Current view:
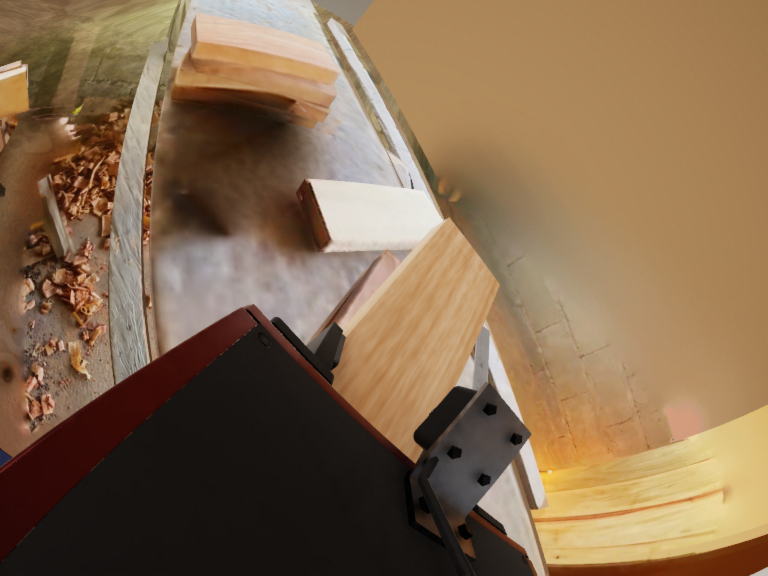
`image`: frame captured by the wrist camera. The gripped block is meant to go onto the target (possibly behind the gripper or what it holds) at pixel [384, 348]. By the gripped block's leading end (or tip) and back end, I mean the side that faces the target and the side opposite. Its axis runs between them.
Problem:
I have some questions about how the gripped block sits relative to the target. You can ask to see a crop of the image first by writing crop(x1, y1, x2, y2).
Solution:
crop(160, 190, 530, 560)
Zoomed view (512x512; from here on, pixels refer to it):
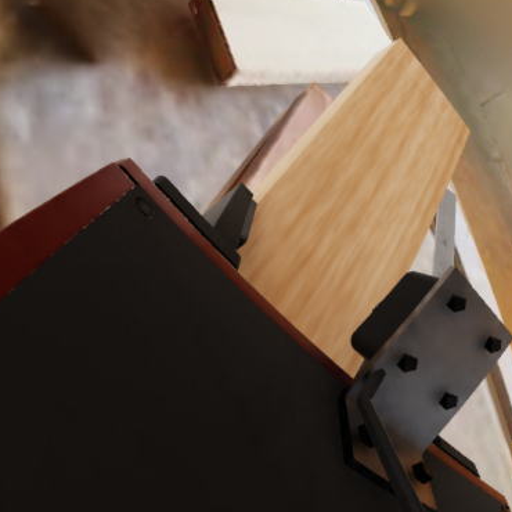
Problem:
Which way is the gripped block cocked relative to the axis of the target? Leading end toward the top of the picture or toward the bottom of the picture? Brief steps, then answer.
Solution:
Leading end at (344, 201)
20 mm back along its center line: (372, 189)
If it were straight, that would be at (371, 186)
The difference has a component of 3.3 px toward the bottom of the picture
At about 2.19 px/mm, that's 3.3 / 2.19 = 1.5 mm
Its back end leans asin(1.5 / 20) = 4° that way, so its leading end points toward the top of the picture
Answer: up
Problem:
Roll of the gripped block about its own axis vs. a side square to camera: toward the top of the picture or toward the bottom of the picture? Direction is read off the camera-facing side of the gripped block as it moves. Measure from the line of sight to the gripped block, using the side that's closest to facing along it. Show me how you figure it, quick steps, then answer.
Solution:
Across its leading end, its midline runs from (294, 144) to (389, 252)
Square to the camera, that would run from (316, 131) to (371, 271)
So it's rolled about 26° toward the bottom of the picture
Answer: down
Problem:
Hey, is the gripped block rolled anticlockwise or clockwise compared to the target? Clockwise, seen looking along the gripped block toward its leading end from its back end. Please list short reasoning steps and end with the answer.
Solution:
Across its leading end, its midline runs from (294, 144) to (389, 252)
Matched to the target, that would run from (289, 150) to (392, 245)
So it's rolled about 8° clockwise
Answer: clockwise
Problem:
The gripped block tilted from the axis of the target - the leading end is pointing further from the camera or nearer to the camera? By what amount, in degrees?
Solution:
1 degree further
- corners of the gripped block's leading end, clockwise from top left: (375, 54), (443, 143), (291, 421), (153, 302)
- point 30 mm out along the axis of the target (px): (346, 200)
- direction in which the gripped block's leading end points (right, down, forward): [-0.60, 0.36, 0.72]
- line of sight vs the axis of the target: 41 degrees
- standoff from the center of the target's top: 29.1 mm
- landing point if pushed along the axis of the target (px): (309, 219)
